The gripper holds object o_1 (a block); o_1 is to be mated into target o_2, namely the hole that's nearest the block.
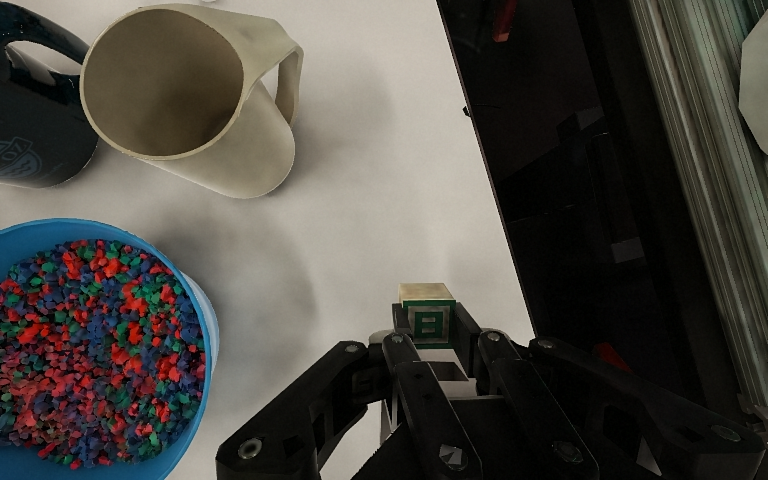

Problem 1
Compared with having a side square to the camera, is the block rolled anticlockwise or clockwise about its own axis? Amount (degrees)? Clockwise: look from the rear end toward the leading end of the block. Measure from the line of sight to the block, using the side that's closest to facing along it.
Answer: 10° anticlockwise
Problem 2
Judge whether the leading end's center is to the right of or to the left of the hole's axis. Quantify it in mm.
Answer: 7.1 mm left
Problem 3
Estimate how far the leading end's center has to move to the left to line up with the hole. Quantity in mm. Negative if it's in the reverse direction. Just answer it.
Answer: -7.1
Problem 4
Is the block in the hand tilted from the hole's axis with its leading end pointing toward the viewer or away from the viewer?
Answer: Away
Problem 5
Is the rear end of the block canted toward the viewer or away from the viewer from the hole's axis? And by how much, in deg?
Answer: 15° toward
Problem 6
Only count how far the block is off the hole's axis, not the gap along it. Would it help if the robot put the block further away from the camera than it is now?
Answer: No
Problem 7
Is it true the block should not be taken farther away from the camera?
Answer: Yes
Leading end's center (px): [423, 336]
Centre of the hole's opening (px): [435, 370]
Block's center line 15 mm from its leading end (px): [424, 312]
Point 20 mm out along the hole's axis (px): [436, 334]
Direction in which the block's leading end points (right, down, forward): [0.00, 0.98, 0.20]
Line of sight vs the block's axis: 61°
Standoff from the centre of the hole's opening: 17.2 mm
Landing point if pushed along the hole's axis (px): [423, 366]
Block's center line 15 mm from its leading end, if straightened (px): [424, 310]
